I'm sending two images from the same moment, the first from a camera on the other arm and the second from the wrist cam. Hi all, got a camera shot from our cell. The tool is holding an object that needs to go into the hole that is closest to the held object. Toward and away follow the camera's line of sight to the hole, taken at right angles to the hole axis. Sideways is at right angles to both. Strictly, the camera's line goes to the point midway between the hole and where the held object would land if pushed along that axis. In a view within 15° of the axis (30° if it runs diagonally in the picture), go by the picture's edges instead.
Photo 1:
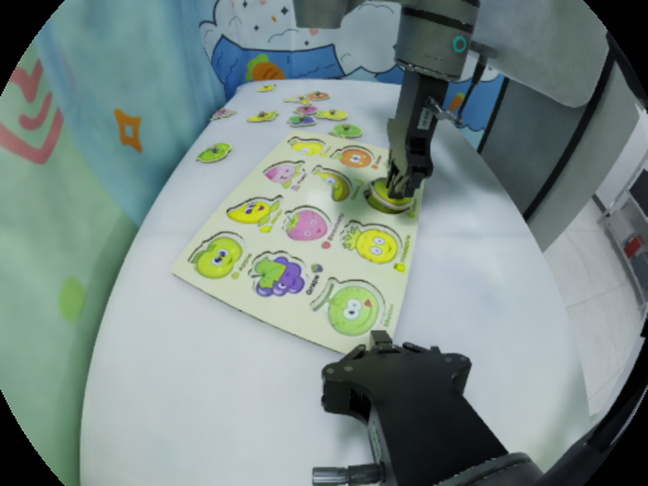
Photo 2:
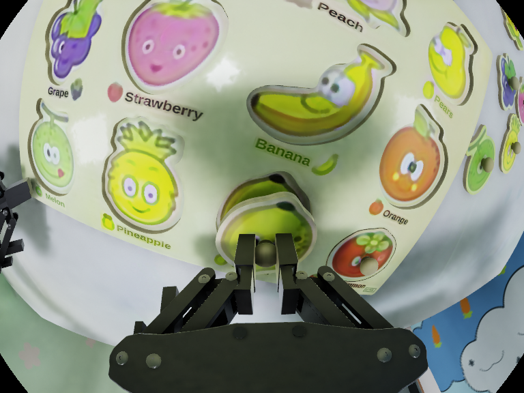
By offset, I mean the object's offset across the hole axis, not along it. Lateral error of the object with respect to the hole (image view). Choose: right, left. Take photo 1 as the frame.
Right
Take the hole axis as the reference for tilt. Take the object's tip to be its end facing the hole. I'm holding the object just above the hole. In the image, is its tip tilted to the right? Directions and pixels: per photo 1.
No
